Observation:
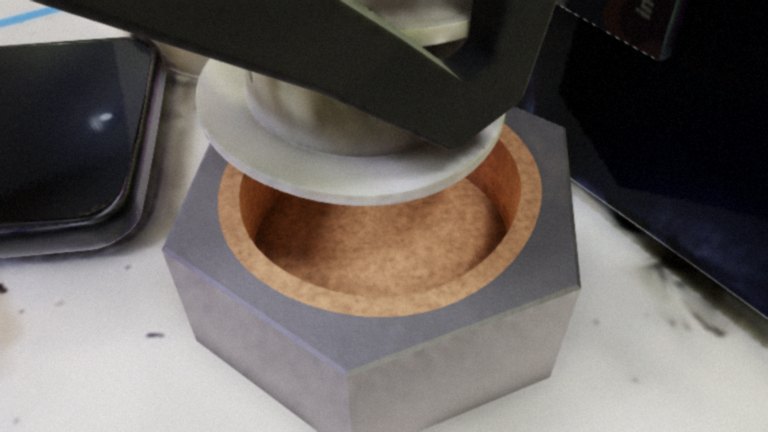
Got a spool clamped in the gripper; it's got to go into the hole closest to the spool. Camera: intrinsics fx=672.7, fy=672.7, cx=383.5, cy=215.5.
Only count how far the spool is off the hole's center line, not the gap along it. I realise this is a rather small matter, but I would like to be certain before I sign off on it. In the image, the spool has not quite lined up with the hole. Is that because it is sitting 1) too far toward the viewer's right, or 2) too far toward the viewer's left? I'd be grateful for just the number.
2
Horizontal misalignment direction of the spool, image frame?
left
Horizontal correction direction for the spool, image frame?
right
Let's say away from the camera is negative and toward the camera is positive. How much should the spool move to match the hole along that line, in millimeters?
+2.6 mm
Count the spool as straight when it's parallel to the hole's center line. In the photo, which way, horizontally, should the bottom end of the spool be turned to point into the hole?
Right
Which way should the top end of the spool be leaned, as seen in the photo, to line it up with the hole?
Left
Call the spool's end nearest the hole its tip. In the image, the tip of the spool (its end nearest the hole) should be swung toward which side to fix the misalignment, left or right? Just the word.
right
